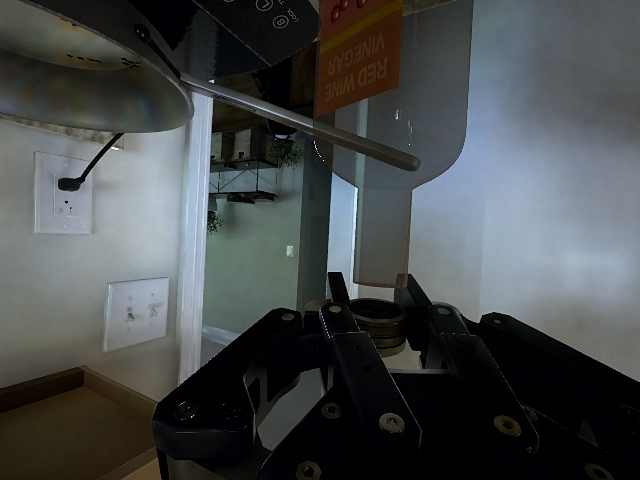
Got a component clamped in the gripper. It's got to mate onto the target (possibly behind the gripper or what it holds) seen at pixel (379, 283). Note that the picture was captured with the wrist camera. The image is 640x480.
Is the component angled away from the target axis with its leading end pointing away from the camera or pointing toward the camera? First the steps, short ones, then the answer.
Leading end at (374, 308)
10 mm back along its center line: (373, 328)
If it were straight, that would be at (373, 329)
The difference has a component of 0.9 px away from the camera
At about 0.57 px/mm, that's 0.9 / 0.57 = 1.6 mm
Its rear end leans asin(1.6 / 10) = 9° that way, so its leading end points toward the camera
Final answer: Toward
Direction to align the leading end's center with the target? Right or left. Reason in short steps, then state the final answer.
Leading end at (374, 308), target at (379, 283)
Gap along the axis ≈ 12.2 mm
Pushed straight on, it lands at (376, 282)
Its miss has a component of 3.5 px left
Scale that way ≈ 2.17 px/mm
Offset = 3.5 / 2.17 = 1.6 mm
Final answer: Right
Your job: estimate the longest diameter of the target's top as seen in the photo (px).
55 px
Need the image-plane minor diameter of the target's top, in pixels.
7 px
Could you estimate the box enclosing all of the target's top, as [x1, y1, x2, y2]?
[352, 279, 407, 287]
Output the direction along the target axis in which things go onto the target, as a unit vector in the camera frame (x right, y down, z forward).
[0.05, -1.00, -0.01]
